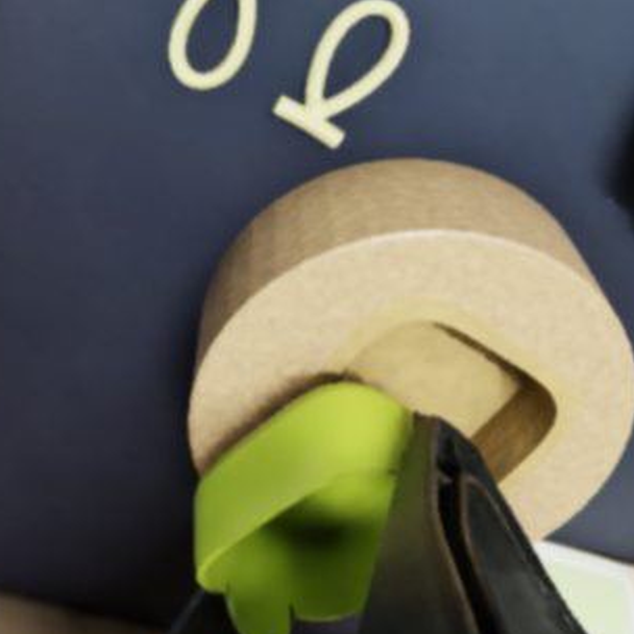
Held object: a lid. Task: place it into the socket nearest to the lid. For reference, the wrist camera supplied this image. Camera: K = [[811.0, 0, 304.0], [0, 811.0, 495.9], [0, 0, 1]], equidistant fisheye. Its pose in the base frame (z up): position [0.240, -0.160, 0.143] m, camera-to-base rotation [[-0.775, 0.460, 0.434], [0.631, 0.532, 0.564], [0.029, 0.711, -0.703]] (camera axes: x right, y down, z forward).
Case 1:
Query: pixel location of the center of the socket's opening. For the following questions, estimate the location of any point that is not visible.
(419, 438)
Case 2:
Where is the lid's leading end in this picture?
(324, 459)
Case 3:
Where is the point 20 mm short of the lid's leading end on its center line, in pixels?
(343, 549)
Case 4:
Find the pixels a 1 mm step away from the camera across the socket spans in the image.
3.8
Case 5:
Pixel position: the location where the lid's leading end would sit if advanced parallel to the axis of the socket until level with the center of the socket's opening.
(323, 445)
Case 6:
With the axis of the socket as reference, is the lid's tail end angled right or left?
Right
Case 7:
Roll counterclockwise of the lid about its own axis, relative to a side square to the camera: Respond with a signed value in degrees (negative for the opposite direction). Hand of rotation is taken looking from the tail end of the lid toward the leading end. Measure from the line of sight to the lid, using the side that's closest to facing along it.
+36.0
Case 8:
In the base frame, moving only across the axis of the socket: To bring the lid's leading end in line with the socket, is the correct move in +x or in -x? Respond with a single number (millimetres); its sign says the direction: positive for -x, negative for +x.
+15.4
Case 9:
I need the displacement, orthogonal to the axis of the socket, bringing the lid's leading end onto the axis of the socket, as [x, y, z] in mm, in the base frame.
[-15.4, 10.6, 0.0]
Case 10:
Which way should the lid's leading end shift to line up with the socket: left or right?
Right
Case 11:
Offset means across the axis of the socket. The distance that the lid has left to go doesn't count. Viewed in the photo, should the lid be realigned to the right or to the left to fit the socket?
Right
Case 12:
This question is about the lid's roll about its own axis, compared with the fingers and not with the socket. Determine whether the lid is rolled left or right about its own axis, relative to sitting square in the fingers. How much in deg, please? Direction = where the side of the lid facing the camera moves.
Right, 1.7°
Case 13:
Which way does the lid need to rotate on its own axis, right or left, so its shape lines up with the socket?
Left
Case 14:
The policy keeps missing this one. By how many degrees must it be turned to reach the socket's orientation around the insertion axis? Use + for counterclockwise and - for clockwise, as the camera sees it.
11.3°
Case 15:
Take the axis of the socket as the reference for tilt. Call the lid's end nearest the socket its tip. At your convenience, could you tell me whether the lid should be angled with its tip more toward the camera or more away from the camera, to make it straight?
Away
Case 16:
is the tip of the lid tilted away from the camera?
no
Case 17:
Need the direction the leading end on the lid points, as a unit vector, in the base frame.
[-0.02, -0.23, -0.97]
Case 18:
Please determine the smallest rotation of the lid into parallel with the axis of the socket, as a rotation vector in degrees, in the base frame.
[13, -1, 0]
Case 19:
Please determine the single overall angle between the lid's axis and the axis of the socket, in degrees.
13.3°
